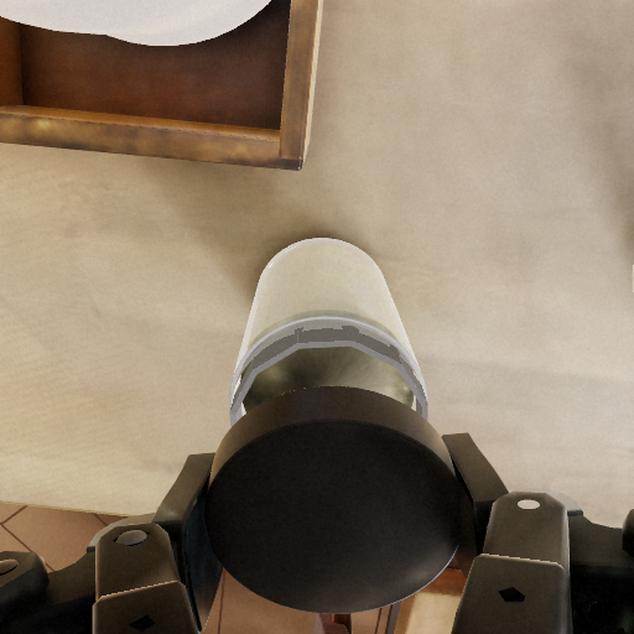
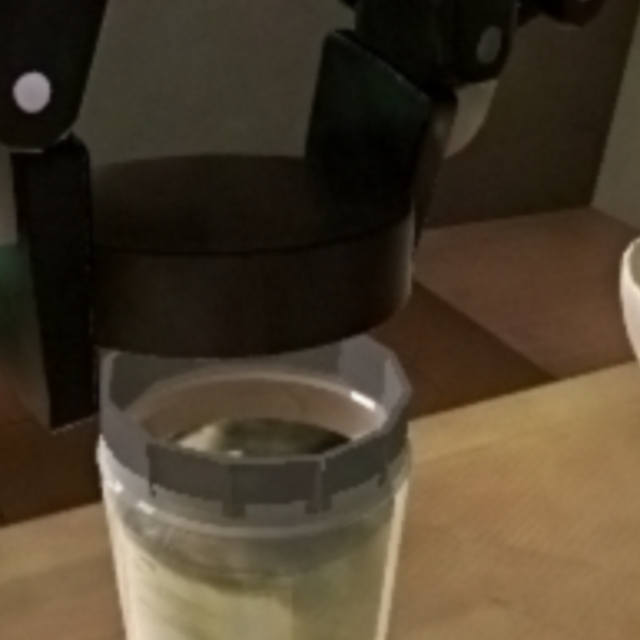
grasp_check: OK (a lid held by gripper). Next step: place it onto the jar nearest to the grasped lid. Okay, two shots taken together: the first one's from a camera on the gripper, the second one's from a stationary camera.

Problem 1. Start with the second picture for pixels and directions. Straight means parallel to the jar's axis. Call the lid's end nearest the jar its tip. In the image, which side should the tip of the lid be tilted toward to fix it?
Left
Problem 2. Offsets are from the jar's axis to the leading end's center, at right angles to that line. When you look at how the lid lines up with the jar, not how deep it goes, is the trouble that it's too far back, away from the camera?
Yes
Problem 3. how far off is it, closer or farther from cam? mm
farther, 5.2 mm
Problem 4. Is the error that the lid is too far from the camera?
Yes
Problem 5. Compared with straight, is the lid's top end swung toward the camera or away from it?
The top end is swung away from the camera.
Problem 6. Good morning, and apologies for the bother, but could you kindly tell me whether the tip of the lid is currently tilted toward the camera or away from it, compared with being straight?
Toward
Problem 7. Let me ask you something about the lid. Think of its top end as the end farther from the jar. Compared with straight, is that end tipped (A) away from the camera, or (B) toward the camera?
A
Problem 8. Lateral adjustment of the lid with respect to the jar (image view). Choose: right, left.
Right
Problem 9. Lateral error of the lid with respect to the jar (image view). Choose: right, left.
Left
